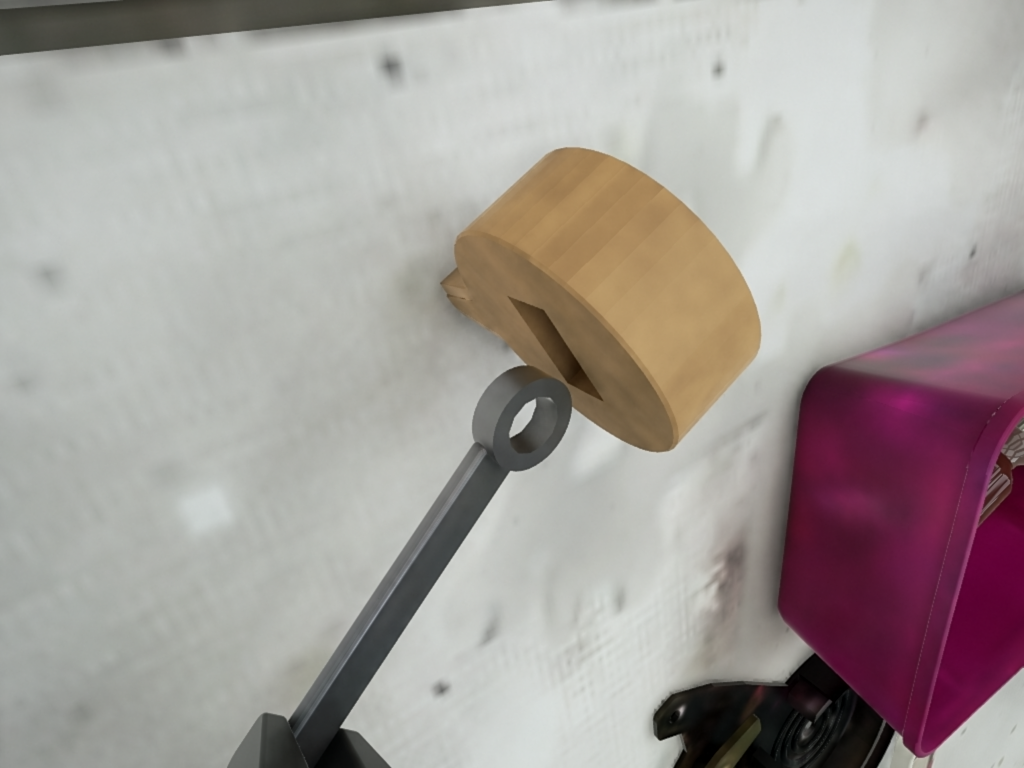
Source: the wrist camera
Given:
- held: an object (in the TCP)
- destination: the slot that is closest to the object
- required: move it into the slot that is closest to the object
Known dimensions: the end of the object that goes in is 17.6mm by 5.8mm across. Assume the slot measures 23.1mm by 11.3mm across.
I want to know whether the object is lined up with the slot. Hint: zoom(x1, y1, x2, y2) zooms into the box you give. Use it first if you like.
zoom(190, 170, 710, 690)
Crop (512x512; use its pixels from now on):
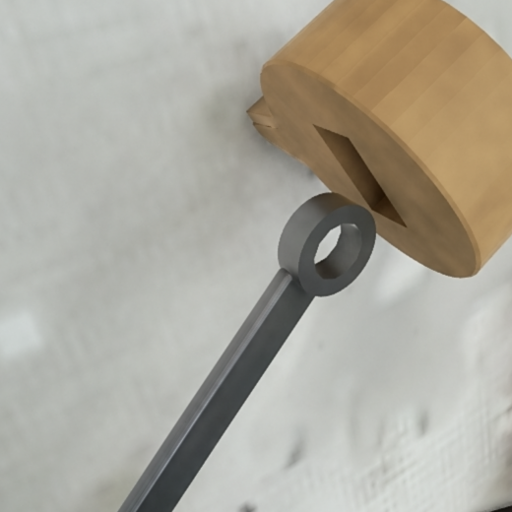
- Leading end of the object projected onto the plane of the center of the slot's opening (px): [371, 187]
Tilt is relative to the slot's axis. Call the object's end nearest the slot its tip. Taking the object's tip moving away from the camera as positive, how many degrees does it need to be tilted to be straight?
9°
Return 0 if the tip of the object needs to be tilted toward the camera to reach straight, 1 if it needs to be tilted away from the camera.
1
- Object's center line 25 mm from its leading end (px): [277, 322]
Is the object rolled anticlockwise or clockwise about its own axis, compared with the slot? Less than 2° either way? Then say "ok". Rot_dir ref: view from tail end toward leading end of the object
Clockwise
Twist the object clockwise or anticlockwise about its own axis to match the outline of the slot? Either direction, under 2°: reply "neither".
Anticlockwise
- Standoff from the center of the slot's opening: 4.1 mm
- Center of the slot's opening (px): [361, 177]
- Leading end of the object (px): [355, 203]
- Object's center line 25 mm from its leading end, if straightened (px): [254, 305]
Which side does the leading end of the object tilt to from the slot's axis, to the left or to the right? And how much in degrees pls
11° left
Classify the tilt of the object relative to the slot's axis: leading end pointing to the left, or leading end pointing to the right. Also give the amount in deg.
11° left
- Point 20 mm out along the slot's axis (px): [282, 257]
